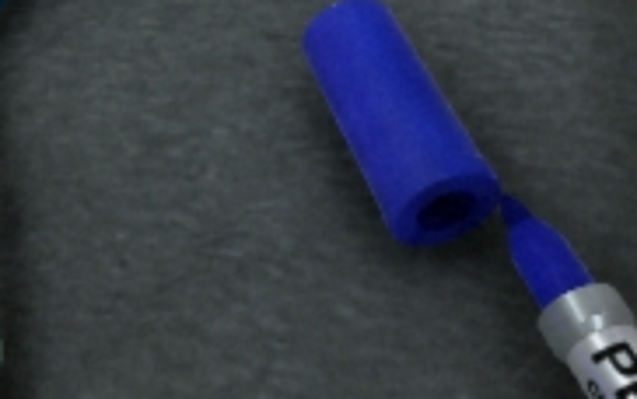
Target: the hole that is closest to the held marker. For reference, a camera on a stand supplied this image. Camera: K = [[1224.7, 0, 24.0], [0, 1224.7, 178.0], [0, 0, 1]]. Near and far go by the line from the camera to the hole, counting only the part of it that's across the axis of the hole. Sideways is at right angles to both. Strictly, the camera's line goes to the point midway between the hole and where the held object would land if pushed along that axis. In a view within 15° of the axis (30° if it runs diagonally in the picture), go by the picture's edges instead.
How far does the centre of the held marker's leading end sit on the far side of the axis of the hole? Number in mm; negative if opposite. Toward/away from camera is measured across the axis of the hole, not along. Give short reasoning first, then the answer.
Leading end at (503, 197), hole at (446, 211)
Gap along the axis ≈ 2.5 mm
Pushed straight in, it lands at (496, 185)
Its miss has a component of 0.9 px nearer to the camera
Scale that way ≈ 3.28 px/mm
Offset = 0.9 / 3.28 = 0.3 mm
So: -0.3

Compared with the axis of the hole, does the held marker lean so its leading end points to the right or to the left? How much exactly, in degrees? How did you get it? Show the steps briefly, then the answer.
Leading end at (503, 197)
30 mm back along its center line: (601, 348)
If it were straight, that would be at (596, 351)
The difference has a component of 5.9 px to the right
At about 7.32 px/mm, that's 5.9 / 7.32 = 0.8 mm
Its rear end leans asin(0.8 / 30) = 2° that way, so its leading end points to the left
So: left, 2 degrees

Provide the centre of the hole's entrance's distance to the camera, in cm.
21.3 cm

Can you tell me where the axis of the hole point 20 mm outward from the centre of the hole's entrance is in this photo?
(500, 309)

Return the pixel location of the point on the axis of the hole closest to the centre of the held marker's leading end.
(453, 223)

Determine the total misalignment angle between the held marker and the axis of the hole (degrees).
2 degrees
